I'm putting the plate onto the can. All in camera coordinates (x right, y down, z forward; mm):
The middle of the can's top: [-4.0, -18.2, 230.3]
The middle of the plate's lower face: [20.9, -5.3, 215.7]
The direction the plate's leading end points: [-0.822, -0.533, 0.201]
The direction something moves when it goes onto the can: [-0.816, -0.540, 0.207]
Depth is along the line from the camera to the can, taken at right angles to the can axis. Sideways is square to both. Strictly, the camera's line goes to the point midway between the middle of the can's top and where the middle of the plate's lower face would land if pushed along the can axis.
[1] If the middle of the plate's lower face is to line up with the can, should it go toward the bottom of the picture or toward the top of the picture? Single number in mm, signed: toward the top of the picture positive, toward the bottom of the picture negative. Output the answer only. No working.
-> -3.5
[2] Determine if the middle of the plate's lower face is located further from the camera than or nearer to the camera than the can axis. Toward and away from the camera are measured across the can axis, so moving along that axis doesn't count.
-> Nearer
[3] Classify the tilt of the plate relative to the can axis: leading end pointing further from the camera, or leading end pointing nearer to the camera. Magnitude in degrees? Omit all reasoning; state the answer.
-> 0.4° nearer
